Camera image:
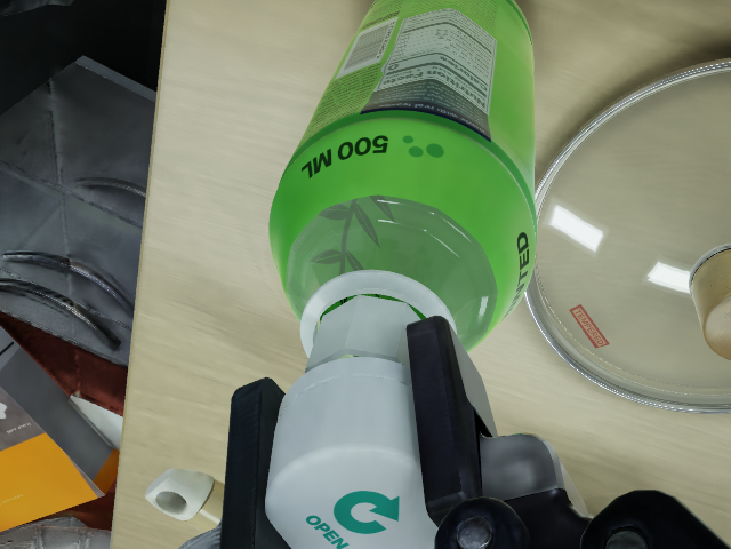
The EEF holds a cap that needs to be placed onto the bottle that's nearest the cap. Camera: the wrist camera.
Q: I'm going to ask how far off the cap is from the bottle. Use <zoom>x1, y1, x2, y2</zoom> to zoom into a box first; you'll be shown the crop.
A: <zoom>220, 259, 510, 549</zoom>
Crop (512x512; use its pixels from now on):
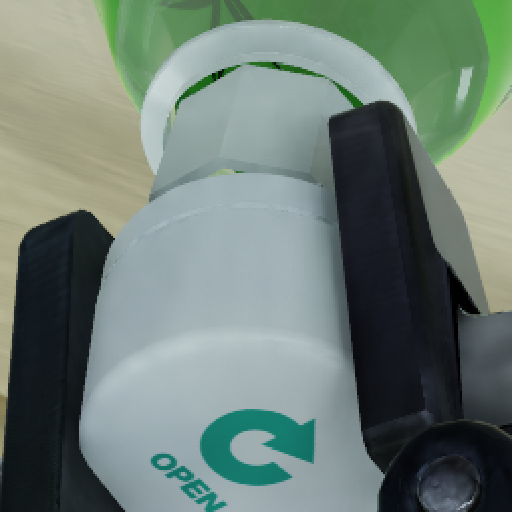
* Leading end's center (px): [252, 287]
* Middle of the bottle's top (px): [253, 249]
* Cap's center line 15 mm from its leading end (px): [247, 403]
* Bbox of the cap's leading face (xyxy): [102, 171, 401, 390]
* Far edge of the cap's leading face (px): [228, 389]
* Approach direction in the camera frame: [0.16, -0.54, 0.82]
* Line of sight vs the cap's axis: 44°
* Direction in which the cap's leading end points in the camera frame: [0.03, -0.55, 0.83]
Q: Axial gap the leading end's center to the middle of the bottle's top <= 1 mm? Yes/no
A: No
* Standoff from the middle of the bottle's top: 9.0 mm
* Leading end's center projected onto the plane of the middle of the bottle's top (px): [265, 227]
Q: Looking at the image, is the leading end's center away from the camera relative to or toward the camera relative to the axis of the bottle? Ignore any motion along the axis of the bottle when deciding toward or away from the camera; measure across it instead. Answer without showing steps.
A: Toward
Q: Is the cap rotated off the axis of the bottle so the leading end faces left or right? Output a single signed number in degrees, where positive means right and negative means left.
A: -7
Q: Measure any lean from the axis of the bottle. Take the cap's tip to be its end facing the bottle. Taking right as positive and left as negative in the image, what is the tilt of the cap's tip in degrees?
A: -7°
